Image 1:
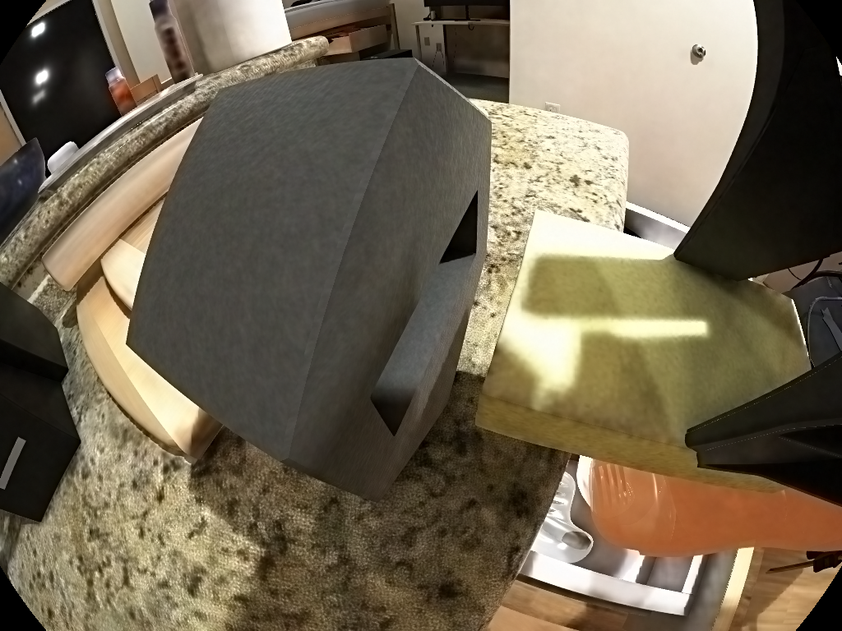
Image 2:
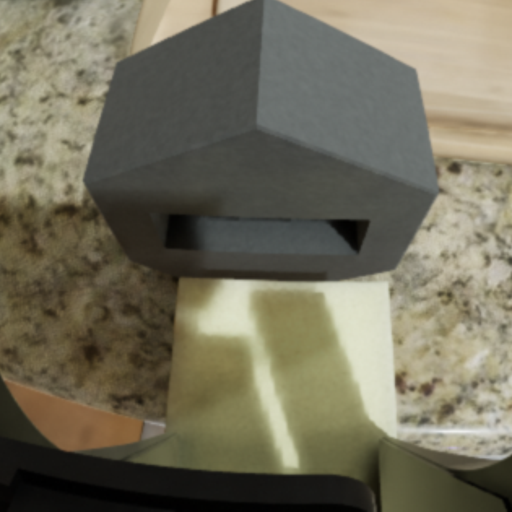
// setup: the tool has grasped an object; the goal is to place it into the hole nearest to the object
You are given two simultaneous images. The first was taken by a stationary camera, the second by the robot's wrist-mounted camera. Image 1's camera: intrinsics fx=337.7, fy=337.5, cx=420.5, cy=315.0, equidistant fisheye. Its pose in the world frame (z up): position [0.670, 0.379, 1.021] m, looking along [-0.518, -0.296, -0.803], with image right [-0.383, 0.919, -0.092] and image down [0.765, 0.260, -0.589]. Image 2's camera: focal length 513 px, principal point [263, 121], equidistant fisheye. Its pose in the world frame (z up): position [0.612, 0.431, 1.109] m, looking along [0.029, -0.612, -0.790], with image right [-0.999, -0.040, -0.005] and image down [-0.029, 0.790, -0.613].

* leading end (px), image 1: [510, 306]
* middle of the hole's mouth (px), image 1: [440, 302]
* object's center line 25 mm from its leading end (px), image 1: [591, 329]
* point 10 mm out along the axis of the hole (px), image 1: [475, 311]
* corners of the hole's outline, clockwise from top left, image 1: [478, 188], [476, 253], [394, 437], [369, 397]
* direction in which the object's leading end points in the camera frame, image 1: [-0.92, -0.26, 0.29]
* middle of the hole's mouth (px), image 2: [260, 236]
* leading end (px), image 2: [283, 291]
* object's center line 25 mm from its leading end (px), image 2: [281, 363]
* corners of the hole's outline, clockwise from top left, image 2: [149, 212], [371, 219], [358, 254], [164, 248]
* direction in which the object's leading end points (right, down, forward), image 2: [0.04, -0.79, 0.61]
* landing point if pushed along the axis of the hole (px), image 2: [284, 243]
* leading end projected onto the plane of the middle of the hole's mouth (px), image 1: [451, 291]
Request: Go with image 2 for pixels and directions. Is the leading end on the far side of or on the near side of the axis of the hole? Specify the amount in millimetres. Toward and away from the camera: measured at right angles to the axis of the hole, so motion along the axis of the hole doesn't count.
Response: 5 mm to the far side
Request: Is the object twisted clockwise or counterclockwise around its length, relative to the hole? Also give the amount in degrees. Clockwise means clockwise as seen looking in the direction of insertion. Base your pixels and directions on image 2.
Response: 0 deg
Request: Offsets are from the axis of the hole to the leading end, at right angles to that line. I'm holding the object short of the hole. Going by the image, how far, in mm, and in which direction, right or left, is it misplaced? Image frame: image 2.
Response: 9 mm, right
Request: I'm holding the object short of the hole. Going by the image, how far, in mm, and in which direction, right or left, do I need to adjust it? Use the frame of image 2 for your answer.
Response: 9 mm, left
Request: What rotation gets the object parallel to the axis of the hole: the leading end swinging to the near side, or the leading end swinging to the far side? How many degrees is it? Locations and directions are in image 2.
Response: 0 deg
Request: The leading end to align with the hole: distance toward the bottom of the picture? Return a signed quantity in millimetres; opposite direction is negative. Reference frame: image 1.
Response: 4
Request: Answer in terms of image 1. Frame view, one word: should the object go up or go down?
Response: down
